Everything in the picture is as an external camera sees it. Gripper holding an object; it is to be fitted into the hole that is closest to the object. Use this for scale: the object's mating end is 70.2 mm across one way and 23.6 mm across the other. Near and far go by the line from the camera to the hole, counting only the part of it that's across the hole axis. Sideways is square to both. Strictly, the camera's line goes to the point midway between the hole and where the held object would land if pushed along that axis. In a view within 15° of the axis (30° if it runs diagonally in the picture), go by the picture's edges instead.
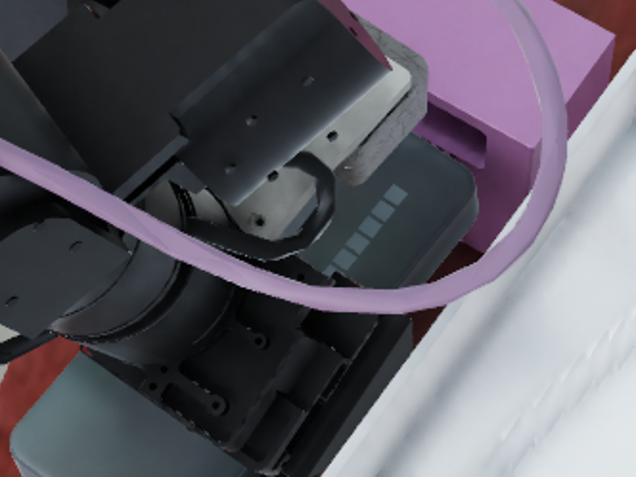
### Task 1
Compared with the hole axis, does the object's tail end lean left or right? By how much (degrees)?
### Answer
Left, 3 degrees

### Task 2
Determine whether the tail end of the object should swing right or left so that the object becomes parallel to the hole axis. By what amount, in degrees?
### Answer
Right, 3 degrees

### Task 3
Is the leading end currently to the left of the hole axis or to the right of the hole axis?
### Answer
Right

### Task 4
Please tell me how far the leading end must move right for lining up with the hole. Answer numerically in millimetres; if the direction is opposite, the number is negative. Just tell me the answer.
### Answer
-9

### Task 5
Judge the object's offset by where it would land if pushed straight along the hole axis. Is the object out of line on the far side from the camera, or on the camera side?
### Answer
On the far side from the camera, 2 mm.

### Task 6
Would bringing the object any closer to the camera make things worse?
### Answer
No

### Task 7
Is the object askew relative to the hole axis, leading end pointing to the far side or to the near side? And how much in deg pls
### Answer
Near side, 8 degrees

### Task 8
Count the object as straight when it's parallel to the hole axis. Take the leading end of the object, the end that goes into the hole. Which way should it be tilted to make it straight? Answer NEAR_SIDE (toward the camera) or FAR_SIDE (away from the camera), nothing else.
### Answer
FAR_SIDE

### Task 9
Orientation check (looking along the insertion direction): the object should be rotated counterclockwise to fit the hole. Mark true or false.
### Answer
False
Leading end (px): [405, 137]
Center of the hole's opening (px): [396, 103]
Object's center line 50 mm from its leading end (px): [312, 247]
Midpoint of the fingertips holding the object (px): [258, 317]
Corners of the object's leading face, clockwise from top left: [329, 74], [476, 171], [480, 200], [336, 105]
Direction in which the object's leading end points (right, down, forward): [0.59, -0.71, 0.39]
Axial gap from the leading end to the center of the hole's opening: 7 mm
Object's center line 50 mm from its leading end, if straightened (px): [323, 246]
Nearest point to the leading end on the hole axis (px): [384, 118]
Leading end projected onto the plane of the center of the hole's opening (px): [416, 122]
